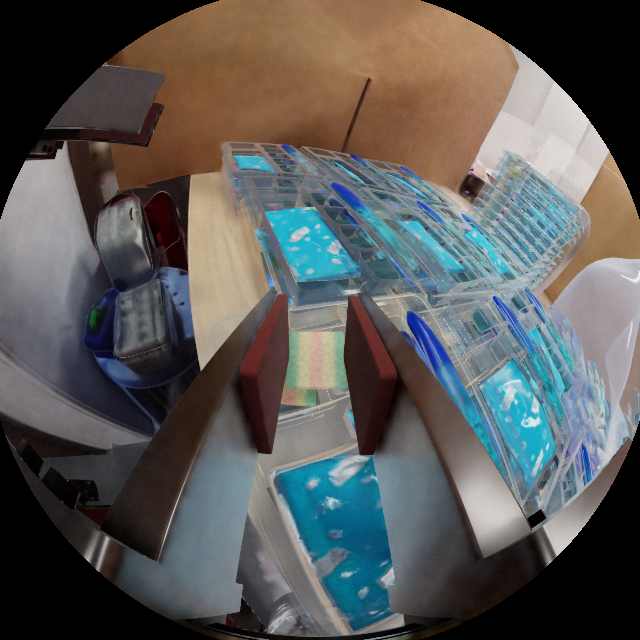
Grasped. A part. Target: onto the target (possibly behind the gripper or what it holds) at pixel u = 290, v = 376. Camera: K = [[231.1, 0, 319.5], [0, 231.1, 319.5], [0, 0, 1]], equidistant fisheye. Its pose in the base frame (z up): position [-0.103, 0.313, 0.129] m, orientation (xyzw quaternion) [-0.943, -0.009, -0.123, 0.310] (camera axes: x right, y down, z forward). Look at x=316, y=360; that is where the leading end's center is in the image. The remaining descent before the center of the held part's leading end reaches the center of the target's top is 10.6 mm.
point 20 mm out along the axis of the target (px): x=299, y=353

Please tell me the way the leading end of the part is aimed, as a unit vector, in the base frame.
[0.20, 0.06, -0.98]

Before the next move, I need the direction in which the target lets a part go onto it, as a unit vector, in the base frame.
[0.00, 0.00, -1.00]

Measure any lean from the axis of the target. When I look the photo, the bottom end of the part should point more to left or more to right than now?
left

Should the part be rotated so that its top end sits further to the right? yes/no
yes
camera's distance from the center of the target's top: 9.1 cm
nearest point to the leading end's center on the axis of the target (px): x=294, y=365
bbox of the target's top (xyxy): [260, 348, 317, 406]

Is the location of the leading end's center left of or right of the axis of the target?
right

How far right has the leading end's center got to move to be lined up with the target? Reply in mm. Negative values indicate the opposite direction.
-6

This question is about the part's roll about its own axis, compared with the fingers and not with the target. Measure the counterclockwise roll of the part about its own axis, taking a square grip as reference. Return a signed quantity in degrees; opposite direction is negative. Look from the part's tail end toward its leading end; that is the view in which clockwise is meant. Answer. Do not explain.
1

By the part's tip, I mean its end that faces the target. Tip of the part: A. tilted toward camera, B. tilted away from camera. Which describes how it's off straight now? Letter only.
B

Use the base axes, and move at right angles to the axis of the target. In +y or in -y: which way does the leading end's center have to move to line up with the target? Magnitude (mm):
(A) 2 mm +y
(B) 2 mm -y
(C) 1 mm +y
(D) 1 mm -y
B
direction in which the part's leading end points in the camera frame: [-0.04, 0.54, 0.84]
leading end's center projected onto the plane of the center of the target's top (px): x=310, y=372
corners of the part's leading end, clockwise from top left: x=289, y=334, x=343, y=334, x=346, y=389, x=286, y=389

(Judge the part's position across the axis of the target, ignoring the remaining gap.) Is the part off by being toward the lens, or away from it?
Away from the lens, 5 mm.

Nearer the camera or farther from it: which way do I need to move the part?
Nearer the camera.
